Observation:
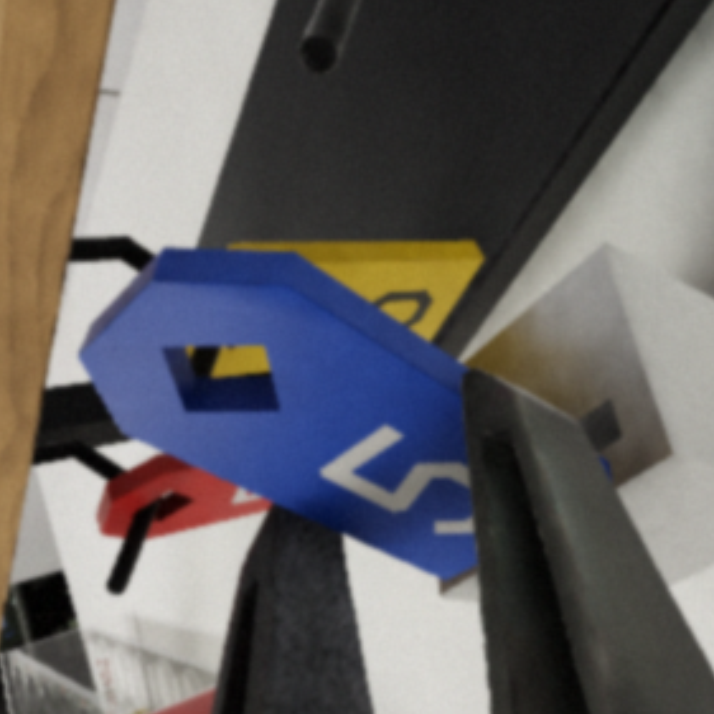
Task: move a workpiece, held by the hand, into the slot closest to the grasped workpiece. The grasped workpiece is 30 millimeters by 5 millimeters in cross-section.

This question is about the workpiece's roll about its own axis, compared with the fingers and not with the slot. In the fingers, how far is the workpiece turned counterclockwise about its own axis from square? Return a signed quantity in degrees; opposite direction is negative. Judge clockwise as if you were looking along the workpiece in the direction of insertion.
1
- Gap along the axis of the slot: 5 mm
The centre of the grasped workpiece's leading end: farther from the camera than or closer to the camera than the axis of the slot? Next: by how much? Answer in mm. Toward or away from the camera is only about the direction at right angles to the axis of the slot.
5 mm closer
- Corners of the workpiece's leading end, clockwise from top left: (445, 550), (609, 460), (615, 494), (445, 582)
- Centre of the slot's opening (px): (538, 469)
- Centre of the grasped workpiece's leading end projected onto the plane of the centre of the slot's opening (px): (552, 530)
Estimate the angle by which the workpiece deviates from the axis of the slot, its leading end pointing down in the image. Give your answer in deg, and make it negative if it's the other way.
13
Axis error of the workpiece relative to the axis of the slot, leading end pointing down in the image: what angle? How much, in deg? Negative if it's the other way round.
13
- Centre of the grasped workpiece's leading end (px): (523, 524)
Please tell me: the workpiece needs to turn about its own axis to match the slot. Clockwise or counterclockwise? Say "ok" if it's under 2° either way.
ok
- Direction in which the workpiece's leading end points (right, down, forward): [0.69, 0.48, 0.54]
